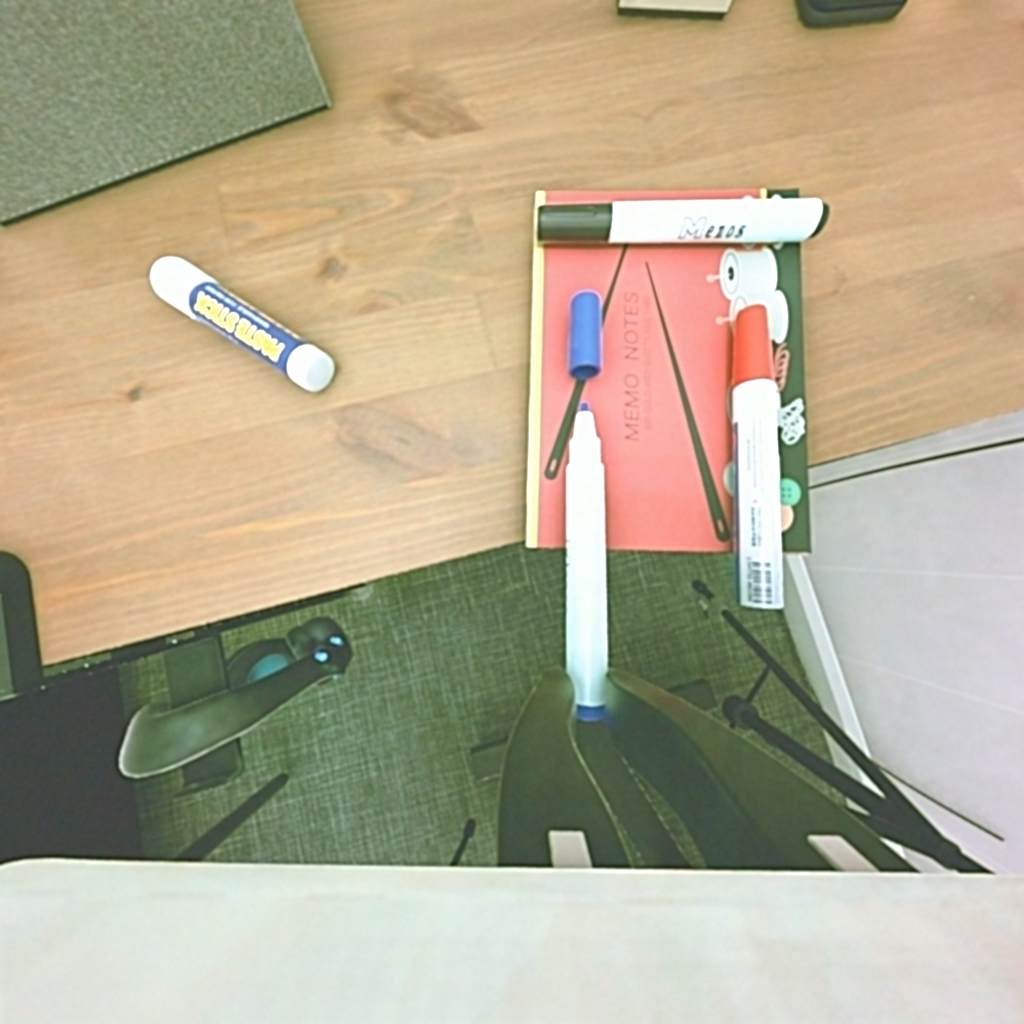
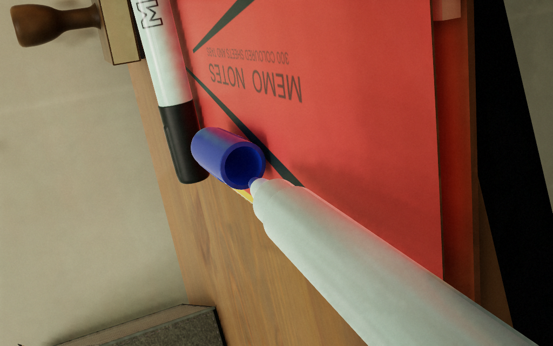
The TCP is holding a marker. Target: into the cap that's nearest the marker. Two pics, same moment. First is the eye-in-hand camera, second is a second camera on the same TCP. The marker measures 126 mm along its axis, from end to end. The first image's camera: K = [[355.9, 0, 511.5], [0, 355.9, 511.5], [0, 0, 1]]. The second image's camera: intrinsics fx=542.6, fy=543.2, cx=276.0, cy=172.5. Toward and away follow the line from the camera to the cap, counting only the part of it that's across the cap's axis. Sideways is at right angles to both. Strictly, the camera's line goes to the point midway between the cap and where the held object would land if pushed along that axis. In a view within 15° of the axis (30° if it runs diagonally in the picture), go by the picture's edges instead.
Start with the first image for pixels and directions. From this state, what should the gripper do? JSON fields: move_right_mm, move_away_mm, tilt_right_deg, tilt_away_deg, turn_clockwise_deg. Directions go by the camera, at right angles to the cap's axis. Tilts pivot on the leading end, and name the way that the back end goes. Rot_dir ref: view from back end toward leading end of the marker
{"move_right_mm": 0.0, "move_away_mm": 3.2, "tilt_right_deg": -1, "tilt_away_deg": 5, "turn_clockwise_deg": 0}
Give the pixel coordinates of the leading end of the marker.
(584, 402)
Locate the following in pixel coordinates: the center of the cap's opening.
(584, 372)
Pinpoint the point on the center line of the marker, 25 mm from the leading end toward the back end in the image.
(584, 457)
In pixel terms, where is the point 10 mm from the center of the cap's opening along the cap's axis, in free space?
(584, 393)
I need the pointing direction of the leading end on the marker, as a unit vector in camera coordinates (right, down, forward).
[0.03, -0.98, 0.18]
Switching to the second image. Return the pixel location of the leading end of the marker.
(253, 183)
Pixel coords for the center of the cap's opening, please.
(243, 165)
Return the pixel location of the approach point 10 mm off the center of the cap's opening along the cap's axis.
(256, 173)
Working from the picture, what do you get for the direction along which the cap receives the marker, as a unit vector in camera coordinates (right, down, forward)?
[-0.42, -0.22, 0.88]
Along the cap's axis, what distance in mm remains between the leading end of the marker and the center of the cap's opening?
15.7 mm
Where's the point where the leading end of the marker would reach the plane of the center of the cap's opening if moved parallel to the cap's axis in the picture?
(234, 170)
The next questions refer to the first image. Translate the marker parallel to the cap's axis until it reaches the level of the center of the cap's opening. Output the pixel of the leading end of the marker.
(584, 368)
